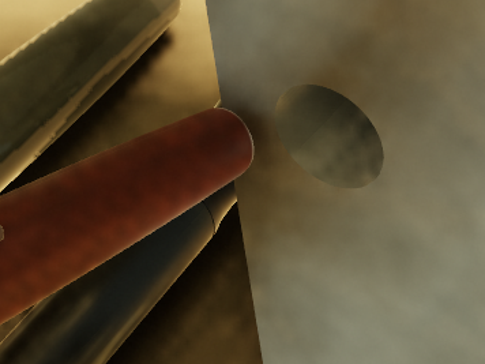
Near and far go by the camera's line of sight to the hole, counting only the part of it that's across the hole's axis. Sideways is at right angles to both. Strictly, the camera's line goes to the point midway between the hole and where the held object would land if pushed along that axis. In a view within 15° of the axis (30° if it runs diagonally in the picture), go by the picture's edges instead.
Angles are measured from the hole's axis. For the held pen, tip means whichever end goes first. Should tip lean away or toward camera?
toward
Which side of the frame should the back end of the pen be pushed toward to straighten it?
Right
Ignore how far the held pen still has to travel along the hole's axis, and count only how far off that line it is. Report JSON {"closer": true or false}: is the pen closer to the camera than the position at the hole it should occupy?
{"closer": false}
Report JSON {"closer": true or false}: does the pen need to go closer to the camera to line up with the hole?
{"closer": true}
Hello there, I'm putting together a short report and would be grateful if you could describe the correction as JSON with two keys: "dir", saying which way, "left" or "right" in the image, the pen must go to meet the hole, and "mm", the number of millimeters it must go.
{"dir": "right", "mm": 7.2}
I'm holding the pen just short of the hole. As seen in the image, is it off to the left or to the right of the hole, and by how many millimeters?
To the left, 7.2 mm
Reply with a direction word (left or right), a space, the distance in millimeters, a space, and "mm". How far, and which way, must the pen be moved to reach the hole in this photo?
right 7.2 mm
